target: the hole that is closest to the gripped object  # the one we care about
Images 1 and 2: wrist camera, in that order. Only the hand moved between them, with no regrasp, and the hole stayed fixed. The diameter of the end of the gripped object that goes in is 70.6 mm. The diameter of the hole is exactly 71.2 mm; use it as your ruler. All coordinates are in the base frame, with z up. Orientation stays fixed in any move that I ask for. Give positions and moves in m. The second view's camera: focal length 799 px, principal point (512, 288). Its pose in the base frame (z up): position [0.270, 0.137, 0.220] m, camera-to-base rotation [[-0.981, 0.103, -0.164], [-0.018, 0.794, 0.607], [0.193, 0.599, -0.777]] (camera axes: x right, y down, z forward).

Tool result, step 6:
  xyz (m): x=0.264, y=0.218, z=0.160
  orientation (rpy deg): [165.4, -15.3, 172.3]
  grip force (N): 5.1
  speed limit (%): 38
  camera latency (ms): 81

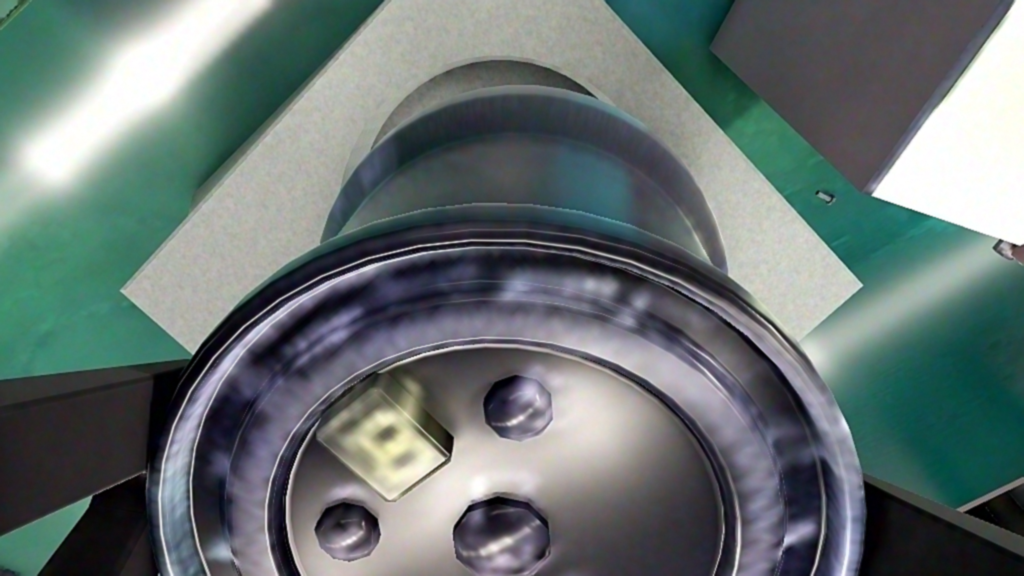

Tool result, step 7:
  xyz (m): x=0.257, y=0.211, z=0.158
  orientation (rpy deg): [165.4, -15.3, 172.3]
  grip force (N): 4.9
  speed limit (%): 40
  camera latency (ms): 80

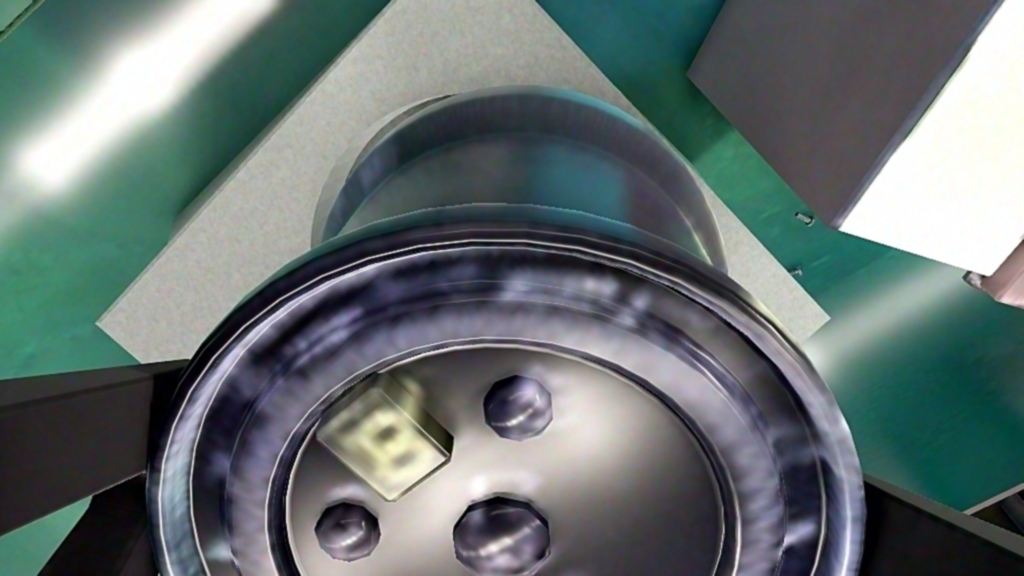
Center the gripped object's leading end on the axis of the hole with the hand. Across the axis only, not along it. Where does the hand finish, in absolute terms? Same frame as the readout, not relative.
x=0.268, y=0.214, z=0.157

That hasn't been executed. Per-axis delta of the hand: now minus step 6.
x=-0.007, y=-0.007, z=-0.002

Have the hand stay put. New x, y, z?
x=0.257, y=0.211, z=0.158
